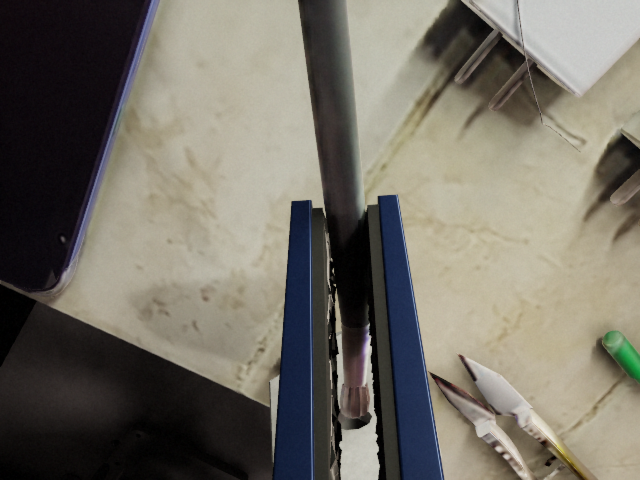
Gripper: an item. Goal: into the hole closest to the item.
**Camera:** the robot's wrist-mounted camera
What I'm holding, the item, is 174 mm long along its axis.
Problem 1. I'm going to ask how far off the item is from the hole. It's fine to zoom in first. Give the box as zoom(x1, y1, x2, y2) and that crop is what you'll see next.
zoom(310, 350, 430, 470)
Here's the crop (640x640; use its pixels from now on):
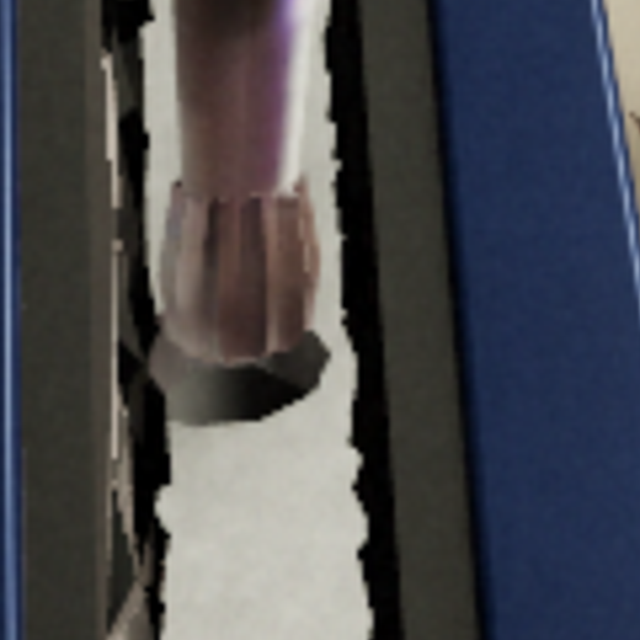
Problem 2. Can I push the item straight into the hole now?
Not yet. Swing the item's rear end 10° toward the camera, pivoting on its leading end. Shift the item 2.0 mm away from the camera. Then push it straight in.
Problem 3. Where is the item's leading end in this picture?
(241, 348)
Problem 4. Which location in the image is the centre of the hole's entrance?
(220, 357)
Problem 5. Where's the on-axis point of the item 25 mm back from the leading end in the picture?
(224, 82)
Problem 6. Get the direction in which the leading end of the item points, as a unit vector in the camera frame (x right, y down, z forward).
[0.07, 0.70, 0.71]
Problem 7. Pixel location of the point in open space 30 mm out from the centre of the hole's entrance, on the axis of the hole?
(192, 154)
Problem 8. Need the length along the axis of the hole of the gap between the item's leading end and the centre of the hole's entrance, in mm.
7.4 mm
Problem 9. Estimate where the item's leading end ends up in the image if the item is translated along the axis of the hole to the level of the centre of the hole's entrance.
(246, 392)
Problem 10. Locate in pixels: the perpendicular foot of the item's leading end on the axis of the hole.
(213, 313)
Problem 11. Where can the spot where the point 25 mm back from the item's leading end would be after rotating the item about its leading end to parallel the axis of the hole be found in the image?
(220, 174)
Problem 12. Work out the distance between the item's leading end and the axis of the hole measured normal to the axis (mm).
2.4 mm
